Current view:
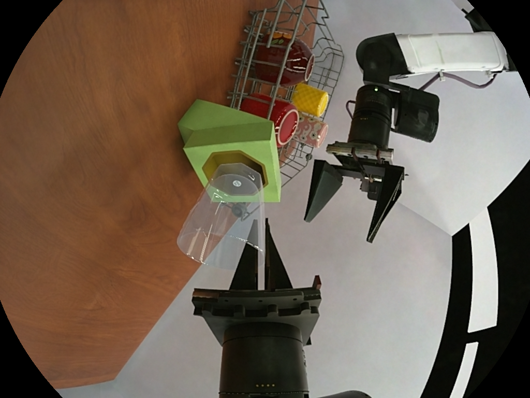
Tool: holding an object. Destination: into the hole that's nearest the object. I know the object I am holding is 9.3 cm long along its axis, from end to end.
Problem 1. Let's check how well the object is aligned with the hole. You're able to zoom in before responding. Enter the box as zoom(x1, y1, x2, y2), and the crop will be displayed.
zoom(130, 110, 290, 270)
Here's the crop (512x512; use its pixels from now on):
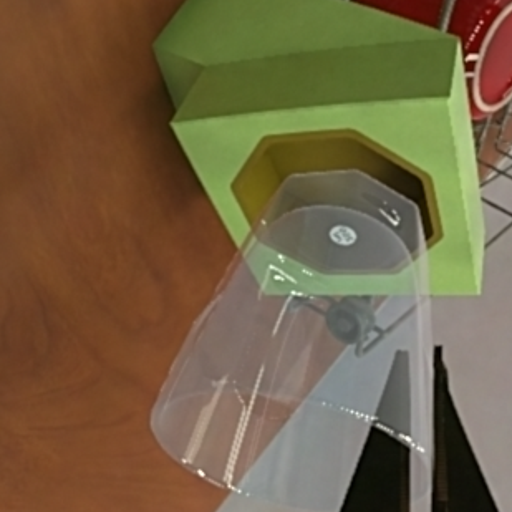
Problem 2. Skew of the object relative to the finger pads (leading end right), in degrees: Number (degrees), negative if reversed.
6
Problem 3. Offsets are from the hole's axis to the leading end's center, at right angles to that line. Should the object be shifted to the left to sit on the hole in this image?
Yes
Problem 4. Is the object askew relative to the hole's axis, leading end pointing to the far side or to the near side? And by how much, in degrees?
4° to the far side
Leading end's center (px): (343, 231)
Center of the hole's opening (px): (336, 211)
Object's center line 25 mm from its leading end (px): (331, 282)
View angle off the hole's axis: 49°
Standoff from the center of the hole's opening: 0.92 cm
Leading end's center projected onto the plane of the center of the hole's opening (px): (348, 213)
